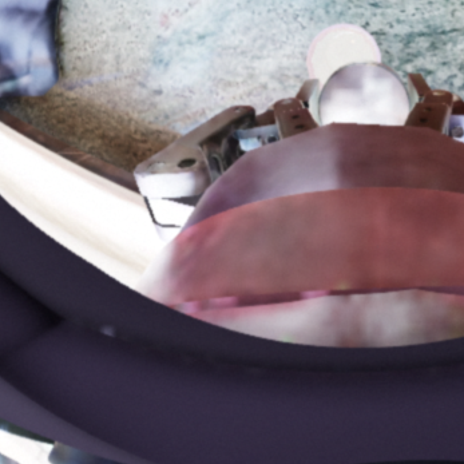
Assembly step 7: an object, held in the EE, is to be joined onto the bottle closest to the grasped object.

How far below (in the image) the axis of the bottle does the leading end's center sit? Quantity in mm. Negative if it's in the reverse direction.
19.6
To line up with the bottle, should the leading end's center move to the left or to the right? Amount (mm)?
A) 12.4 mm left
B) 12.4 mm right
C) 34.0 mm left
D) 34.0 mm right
A
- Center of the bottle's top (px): (341, 63)
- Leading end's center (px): (364, 103)
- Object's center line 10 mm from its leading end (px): (364, 107)
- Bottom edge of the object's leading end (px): (364, 145)
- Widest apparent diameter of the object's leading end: 88 px
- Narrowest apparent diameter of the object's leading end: 85 px
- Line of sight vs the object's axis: 11°
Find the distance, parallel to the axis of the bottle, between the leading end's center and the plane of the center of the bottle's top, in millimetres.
Hard to tell from nearly end-on: about 4 to 24 mm. A look from the side would settle it.
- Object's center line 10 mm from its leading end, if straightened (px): (364, 107)
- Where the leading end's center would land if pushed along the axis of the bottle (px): (364, 99)
